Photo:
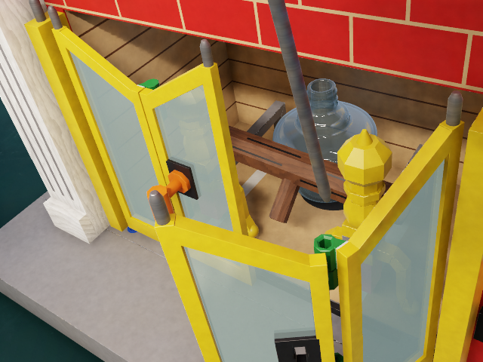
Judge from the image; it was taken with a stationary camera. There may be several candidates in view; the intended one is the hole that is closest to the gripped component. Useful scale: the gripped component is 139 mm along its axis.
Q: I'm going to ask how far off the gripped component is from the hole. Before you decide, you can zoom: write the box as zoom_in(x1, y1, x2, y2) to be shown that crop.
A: zoom_in(210, 120, 400, 310)
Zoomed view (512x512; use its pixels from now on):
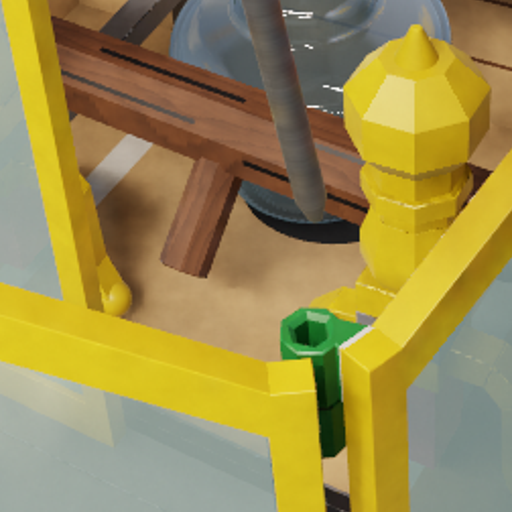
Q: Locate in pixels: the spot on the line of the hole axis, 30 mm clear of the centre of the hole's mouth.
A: (300, 168)
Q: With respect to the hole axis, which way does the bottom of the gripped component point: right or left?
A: Right
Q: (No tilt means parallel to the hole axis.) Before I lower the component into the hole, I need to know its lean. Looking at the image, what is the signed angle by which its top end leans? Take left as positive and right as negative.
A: 7°
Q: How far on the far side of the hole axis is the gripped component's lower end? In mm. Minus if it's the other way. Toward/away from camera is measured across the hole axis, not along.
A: -5
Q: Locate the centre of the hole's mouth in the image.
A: (311, 329)
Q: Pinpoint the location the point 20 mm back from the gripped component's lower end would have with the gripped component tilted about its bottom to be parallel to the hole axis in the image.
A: (308, 94)
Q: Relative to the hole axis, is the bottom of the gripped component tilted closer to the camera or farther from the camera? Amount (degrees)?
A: 3° farther
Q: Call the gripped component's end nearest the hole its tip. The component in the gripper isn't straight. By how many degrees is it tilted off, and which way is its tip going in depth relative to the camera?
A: 3°, tip away from the camera
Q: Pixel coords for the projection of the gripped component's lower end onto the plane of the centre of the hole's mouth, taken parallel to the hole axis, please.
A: (324, 354)
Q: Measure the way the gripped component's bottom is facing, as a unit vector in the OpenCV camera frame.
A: [0.27, 0.69, 0.67]
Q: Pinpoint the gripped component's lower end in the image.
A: (316, 219)
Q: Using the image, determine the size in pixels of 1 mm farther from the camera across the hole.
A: 5.4
